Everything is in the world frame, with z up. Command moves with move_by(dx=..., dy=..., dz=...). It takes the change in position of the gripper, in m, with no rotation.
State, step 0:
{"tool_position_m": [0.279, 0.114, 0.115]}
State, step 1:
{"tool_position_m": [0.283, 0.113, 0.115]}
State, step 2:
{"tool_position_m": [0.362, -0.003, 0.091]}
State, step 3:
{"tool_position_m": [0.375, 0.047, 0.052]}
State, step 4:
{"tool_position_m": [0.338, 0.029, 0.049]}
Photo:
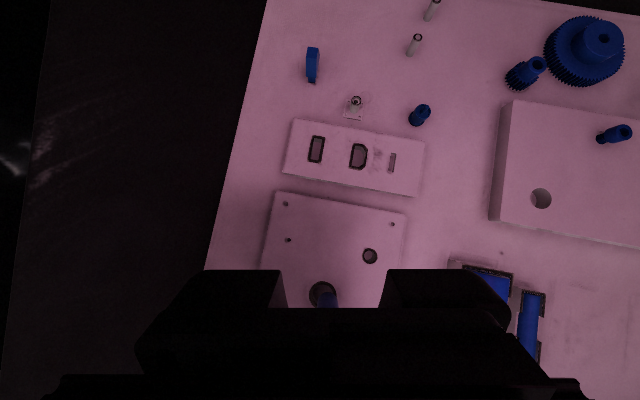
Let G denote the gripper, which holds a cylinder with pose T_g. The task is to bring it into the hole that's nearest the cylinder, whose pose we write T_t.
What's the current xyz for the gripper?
[0.338, 0.029, 0.049]
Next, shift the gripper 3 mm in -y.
move_by(dx=0.000, dy=-0.003, dz=0.000)
